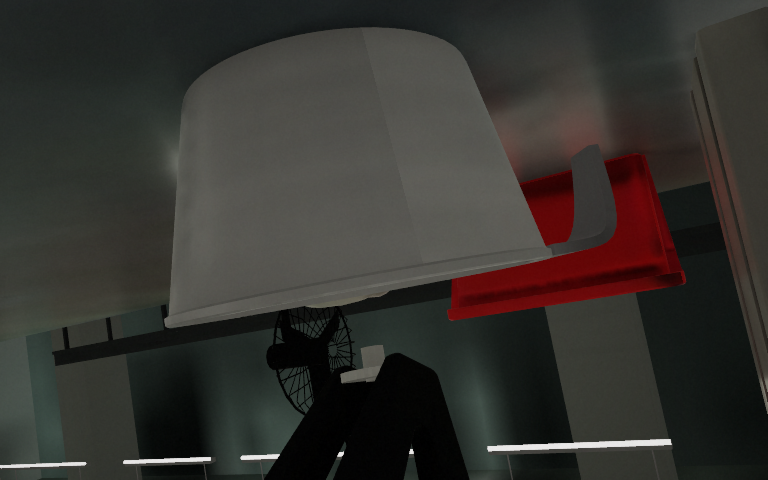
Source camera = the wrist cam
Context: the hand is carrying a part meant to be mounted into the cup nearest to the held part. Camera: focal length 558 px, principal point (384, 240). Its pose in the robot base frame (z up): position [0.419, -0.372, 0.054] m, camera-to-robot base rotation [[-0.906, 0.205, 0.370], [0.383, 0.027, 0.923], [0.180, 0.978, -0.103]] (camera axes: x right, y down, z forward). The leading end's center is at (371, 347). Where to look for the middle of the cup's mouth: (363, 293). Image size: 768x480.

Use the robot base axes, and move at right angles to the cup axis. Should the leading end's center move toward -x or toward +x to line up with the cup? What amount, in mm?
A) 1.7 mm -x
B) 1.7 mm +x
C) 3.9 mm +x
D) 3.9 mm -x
C
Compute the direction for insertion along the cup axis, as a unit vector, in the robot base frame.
[0.00, 0.00, -1.00]
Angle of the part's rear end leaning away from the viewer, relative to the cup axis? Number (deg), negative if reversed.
-10
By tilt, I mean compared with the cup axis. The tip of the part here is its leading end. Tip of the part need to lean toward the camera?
Yes
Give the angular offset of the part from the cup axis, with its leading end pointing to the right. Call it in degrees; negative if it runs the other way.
2
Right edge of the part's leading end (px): (382, 345)
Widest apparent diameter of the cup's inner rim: 365 px
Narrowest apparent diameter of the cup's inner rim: 8 px
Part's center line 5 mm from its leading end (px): (375, 368)
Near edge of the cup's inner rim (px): (362, 289)
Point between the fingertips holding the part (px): (385, 366)
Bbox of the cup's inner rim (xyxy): [180, 259, 539, 326]
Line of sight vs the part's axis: 84°
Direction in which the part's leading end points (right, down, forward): [-0.15, -0.95, 0.28]
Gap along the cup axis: 12.7 mm
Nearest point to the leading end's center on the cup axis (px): (372, 343)
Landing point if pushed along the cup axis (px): (362, 292)
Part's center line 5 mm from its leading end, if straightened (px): (375, 368)
